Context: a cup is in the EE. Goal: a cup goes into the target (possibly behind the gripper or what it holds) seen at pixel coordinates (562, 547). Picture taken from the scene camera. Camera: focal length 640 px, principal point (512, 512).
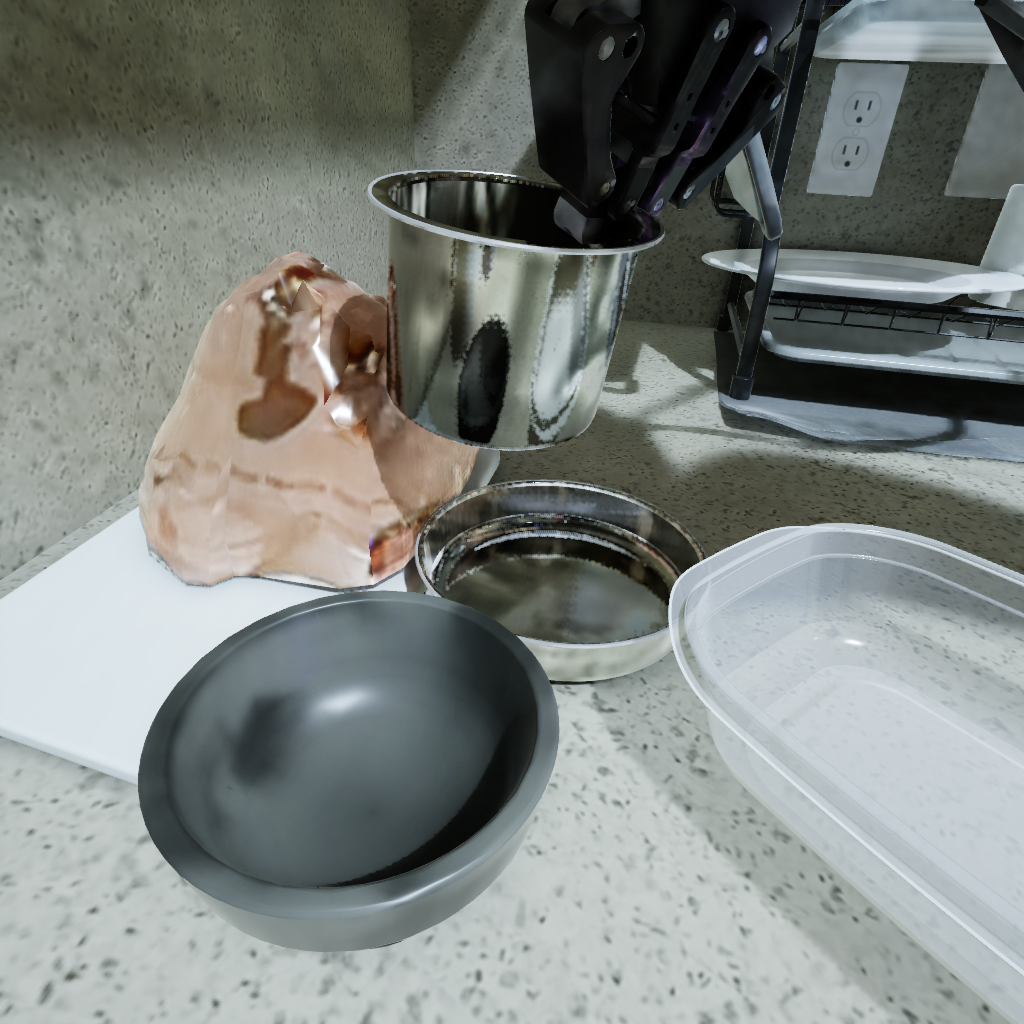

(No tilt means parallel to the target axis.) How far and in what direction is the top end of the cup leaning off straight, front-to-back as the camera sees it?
6.3° toward the camera
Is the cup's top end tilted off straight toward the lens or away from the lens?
Toward the lens, 6.3 degrees.
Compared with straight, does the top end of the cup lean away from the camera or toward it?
toward
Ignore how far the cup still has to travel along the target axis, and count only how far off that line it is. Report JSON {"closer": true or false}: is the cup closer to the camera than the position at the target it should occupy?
{"closer": false}
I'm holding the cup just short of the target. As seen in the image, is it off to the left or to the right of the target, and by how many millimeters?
To the left, 34.7 mm
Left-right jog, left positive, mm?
-34.7 mm
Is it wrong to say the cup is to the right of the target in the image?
Yes
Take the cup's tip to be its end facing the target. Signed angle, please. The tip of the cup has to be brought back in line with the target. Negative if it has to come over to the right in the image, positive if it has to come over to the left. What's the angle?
-6.4°
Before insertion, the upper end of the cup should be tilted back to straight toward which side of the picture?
Left
